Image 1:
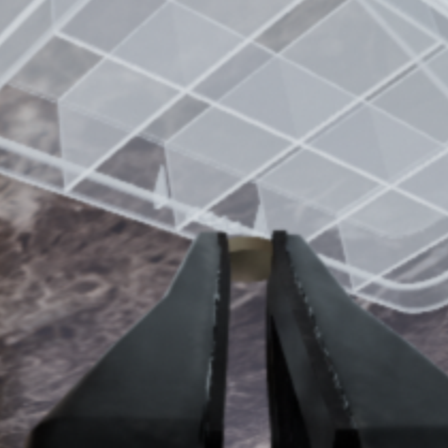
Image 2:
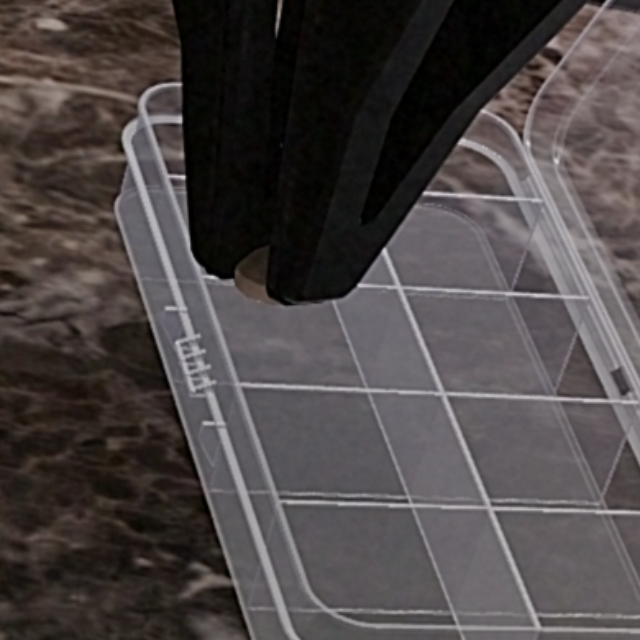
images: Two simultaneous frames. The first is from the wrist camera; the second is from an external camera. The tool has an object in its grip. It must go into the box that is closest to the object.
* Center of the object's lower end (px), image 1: [248, 245]
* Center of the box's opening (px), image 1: [284, 208]
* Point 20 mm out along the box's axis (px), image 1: [305, 306]
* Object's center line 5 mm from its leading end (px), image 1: [248, 270]
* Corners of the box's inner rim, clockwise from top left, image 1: [179, 230], [298, 145], [388, 187], [271, 262]
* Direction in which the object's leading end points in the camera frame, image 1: [-0.01, -0.88, 0.48]
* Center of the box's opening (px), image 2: [320, 334]
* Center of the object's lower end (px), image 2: [274, 292]
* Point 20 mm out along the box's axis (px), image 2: [354, 222]
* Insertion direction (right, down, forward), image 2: [-0.26, 0.79, 0.56]
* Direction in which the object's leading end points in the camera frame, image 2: [-0.13, 0.85, 0.51]
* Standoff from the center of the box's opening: 4.8 mm
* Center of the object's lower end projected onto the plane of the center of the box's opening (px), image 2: [266, 318]
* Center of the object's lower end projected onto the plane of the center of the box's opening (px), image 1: [243, 223]

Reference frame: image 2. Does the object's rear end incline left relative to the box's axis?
Yes

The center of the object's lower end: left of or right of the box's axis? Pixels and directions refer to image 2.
Left

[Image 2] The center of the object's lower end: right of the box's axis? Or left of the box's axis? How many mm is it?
8.1 mm left

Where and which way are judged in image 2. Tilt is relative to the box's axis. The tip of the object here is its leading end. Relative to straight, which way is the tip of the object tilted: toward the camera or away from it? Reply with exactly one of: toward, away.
toward

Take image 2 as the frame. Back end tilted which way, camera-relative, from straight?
Away from the camera.
